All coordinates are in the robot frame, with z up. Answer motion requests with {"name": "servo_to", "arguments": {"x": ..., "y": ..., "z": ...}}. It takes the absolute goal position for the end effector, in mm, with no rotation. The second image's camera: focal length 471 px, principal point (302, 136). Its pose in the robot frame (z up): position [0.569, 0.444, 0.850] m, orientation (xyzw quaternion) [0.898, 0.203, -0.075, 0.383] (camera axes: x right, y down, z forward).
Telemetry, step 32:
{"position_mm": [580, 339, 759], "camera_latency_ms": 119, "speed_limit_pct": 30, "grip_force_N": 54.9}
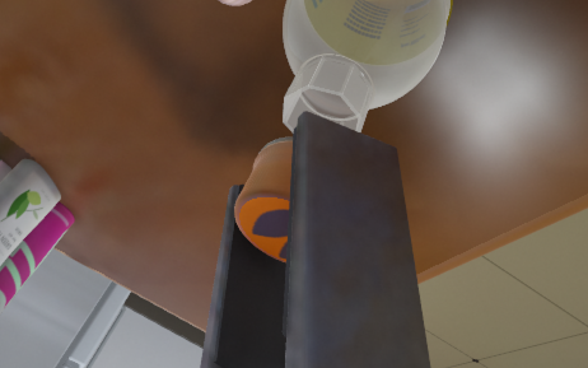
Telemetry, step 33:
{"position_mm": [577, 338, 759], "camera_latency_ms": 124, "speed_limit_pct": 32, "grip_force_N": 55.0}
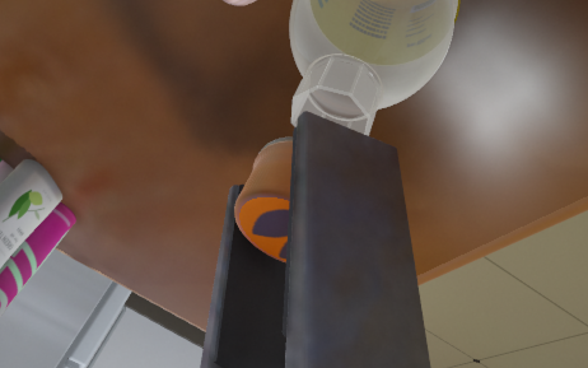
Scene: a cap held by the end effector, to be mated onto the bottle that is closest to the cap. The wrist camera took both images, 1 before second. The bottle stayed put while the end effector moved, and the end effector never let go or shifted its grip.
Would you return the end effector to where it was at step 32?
{"name": "servo_to", "arguments": {"x": 580, "y": 339, "z": 759}}
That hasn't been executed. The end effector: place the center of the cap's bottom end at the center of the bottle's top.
{"name": "servo_to", "arguments": {"x": 576, "y": 340, "z": 734}}
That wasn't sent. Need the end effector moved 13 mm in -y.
{"name": "servo_to", "arguments": {"x": 577, "y": 325, "z": 759}}
